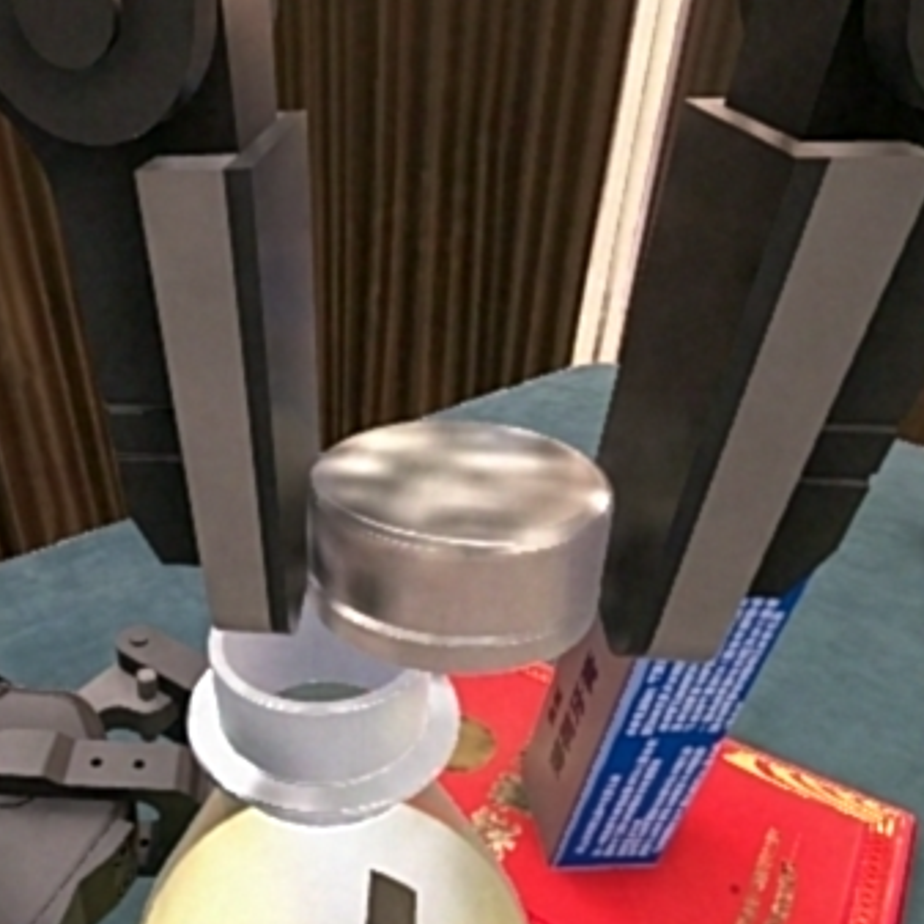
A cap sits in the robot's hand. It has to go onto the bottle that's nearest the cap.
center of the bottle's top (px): [319, 632]
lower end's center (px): [447, 585]
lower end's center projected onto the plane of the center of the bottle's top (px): [440, 652]

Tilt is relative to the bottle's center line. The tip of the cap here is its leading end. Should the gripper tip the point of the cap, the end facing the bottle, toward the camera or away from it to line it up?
Away from it

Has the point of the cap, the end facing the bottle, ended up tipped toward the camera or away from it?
Toward the camera

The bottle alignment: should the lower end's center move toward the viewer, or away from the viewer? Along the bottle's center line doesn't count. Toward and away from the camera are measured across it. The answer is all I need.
away

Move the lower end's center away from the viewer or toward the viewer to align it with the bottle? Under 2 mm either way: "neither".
away

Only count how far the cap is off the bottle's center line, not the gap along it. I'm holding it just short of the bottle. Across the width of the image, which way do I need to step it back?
To the left.

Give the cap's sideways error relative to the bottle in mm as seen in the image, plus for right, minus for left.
+13.1 mm
